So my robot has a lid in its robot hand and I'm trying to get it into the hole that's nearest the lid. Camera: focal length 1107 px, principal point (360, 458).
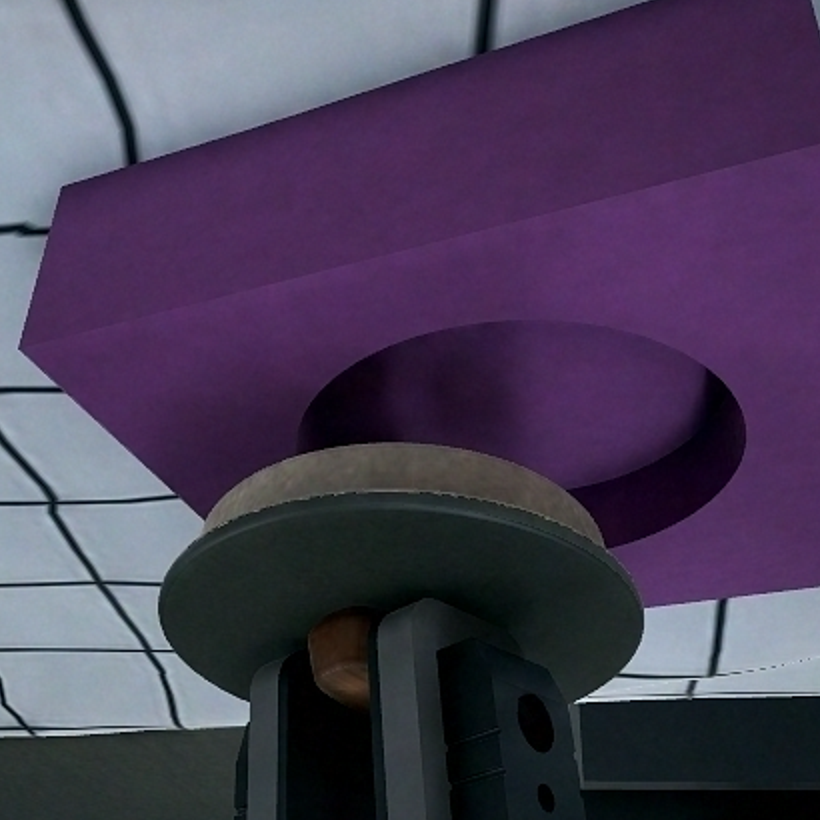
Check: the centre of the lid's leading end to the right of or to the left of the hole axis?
left

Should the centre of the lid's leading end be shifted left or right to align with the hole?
right

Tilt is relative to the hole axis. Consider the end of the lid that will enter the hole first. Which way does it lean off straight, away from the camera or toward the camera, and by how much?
Away from the camera, 4°

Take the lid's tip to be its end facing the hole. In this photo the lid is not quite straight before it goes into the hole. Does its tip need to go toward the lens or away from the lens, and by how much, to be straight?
Toward the lens, 4°

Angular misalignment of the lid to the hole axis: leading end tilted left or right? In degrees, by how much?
0 degrees

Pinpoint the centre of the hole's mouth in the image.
(515, 460)

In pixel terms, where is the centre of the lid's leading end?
(400, 558)

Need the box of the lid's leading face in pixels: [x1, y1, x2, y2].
[200, 437, 604, 649]

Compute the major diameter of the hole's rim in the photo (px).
449

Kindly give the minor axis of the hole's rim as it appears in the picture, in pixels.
240

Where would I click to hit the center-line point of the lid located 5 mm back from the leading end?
(399, 592)

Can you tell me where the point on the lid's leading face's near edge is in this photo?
(390, 437)

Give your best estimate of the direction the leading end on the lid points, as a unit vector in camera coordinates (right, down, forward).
[0.05, -0.81, 0.59]

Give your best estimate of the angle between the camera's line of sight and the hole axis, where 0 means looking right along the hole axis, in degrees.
58

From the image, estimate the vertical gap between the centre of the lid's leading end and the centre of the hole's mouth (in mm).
16

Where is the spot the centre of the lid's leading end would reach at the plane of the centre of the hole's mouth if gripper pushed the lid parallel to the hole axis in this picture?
(403, 456)

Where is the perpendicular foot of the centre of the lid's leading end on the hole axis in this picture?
(518, 563)

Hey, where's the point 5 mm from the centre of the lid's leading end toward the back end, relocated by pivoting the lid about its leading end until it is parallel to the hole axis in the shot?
(399, 593)
